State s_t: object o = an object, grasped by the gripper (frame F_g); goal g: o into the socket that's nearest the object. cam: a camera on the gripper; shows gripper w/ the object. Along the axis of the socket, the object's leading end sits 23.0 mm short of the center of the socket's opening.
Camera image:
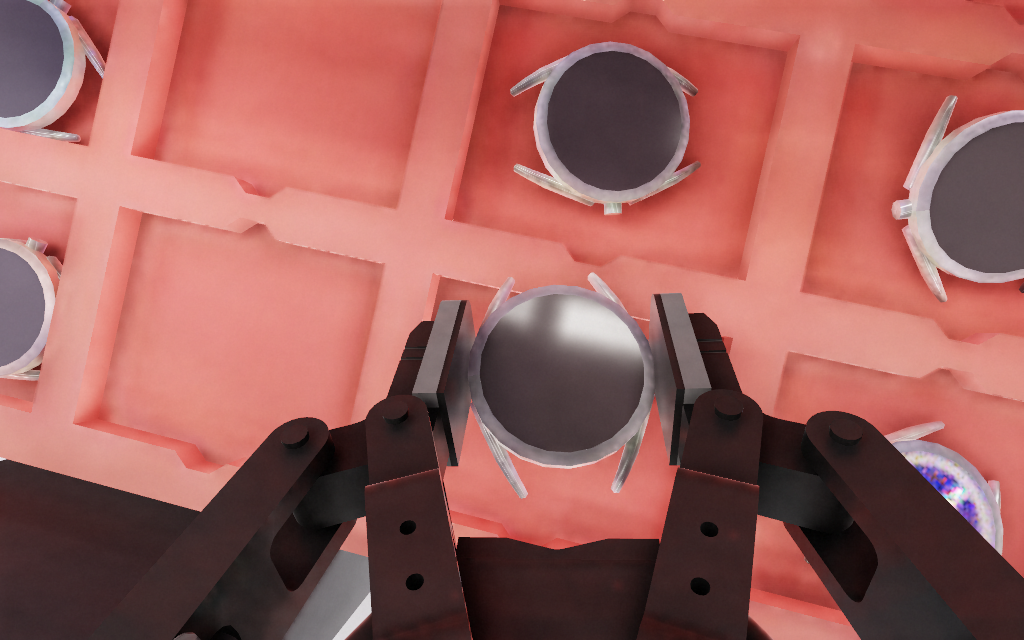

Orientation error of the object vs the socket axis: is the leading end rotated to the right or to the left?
left
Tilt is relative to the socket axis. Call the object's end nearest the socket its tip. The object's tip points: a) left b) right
a
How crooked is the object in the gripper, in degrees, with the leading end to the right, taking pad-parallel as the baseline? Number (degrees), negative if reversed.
-6
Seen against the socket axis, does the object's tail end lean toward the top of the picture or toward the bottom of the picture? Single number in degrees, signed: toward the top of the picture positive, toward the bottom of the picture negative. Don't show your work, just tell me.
20
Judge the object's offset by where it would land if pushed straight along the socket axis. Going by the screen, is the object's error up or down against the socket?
The error is up on the screen.
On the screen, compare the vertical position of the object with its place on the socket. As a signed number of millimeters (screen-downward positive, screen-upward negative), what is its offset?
-14.7 mm
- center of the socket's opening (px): (552, 423)
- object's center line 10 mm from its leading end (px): (561, 369)
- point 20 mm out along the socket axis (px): (549, 435)
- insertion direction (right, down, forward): [0.11, 0.02, 0.99]
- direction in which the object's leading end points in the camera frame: [0.01, 0.36, 0.93]
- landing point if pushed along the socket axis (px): (561, 374)
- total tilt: 21°
